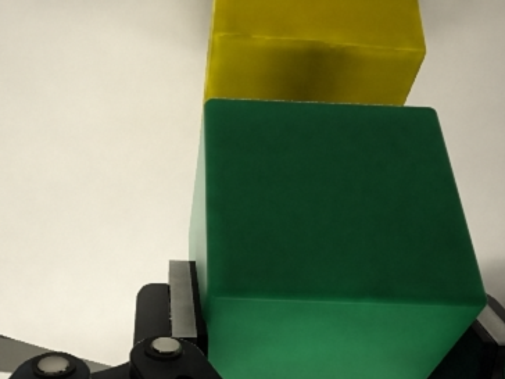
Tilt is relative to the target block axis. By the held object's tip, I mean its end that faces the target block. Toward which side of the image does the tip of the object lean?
Left
